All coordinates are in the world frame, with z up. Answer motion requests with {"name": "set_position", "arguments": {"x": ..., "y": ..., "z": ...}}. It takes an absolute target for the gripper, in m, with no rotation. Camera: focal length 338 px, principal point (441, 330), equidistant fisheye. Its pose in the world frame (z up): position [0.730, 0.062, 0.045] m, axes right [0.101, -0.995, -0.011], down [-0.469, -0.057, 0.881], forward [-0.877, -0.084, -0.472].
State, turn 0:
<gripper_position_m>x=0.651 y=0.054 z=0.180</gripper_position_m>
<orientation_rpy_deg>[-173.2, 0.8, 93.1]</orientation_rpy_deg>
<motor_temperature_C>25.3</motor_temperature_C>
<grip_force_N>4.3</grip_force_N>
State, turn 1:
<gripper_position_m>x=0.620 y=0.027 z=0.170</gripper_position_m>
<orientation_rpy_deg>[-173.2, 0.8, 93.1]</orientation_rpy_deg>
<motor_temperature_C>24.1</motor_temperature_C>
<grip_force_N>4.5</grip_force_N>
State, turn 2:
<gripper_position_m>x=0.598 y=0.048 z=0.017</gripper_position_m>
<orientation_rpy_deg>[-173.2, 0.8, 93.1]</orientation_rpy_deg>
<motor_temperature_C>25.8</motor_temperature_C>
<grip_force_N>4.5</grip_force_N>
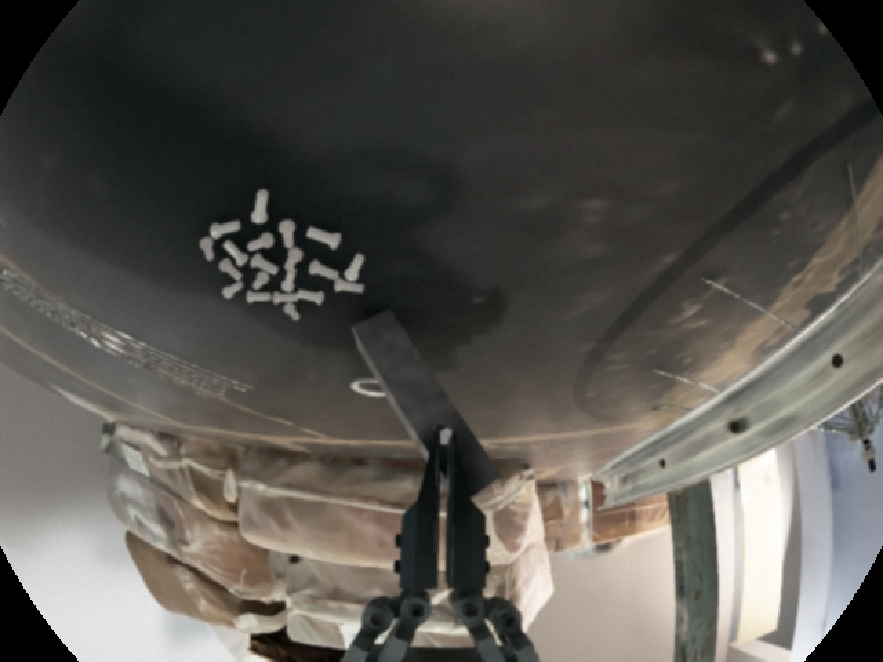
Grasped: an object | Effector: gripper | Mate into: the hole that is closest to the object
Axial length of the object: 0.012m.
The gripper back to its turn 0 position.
{"name": "set_position", "arguments": {"x": 0.651, "y": 0.054, "z": 0.180}}
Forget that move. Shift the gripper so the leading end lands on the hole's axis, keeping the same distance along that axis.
{"name": "set_position", "arguments": {"x": 0.598, "y": 0.049, "z": 0.014}}
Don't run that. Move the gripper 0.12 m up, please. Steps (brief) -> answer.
Now at x=0.598 y=0.048 z=0.017
Move by x=0.000 y=0.000 z=0.120
x: 0.598 + 0.000 = 0.598
y: 0.048 + 0.000 = 0.048
z: 0.017 + 0.120 = 0.137
So: {"name": "set_position", "arguments": {"x": 0.598, "y": 0.048, "z": 0.137}}
